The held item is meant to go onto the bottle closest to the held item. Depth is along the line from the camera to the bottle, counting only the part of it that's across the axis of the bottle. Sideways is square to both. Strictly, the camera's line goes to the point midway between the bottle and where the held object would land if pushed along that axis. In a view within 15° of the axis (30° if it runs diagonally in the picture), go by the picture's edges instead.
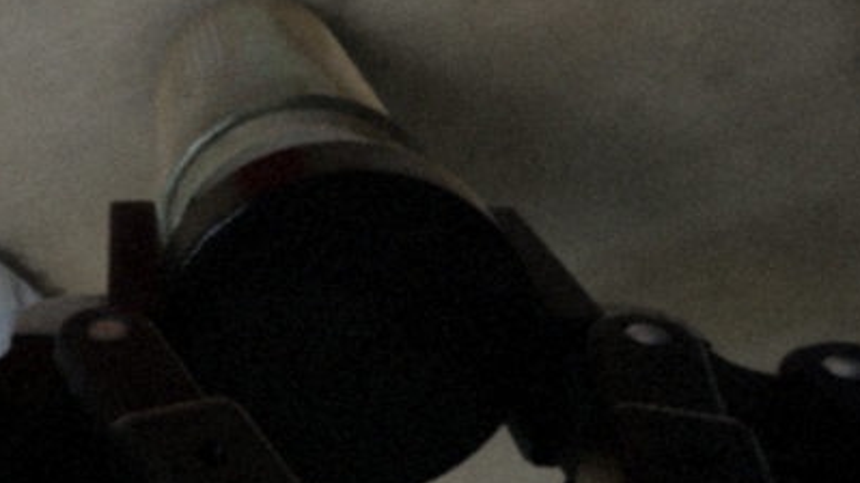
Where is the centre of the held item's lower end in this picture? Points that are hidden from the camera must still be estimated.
(329,307)

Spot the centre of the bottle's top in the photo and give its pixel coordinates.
(308,258)

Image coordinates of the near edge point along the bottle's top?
(266,137)

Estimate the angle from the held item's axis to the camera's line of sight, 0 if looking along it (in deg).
30

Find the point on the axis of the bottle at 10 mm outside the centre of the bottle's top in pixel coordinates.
(318,286)

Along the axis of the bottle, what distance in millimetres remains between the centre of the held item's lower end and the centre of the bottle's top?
28.0 mm

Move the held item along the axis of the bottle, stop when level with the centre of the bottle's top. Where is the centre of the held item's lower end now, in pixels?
(301,225)

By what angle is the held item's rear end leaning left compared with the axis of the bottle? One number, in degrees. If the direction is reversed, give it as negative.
0

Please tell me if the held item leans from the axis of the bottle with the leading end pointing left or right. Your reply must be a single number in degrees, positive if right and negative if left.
0

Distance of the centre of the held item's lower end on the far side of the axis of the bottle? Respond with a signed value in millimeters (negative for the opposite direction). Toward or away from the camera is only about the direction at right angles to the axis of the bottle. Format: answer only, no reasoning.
-6.2
